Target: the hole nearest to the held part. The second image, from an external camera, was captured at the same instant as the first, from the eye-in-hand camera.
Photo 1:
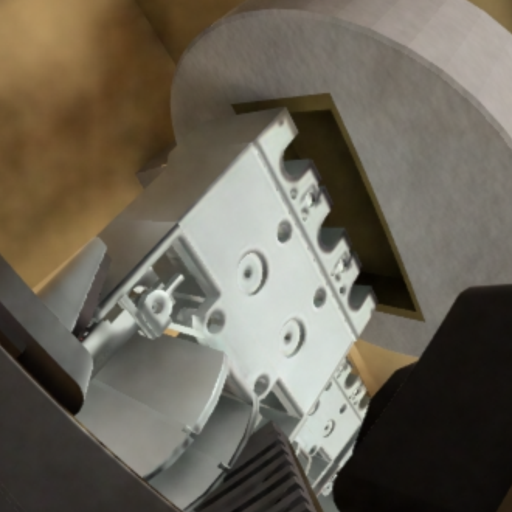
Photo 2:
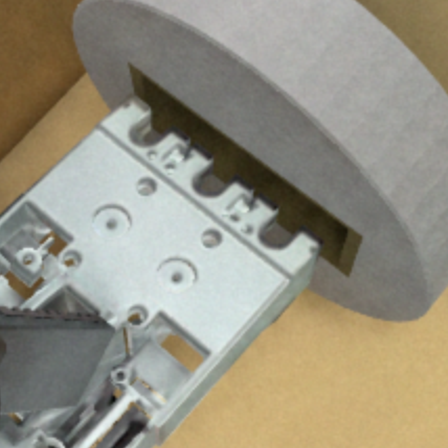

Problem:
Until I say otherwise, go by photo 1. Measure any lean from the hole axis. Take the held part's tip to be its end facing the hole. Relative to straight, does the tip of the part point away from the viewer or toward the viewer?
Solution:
away
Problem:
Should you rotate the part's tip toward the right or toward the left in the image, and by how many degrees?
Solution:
Toward the right, 3°
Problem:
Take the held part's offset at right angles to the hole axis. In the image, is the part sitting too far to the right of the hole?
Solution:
No
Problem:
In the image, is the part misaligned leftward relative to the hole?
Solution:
Yes
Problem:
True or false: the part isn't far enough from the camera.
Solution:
False
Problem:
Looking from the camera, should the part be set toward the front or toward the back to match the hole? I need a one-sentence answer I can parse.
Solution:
It should be set toward the front.
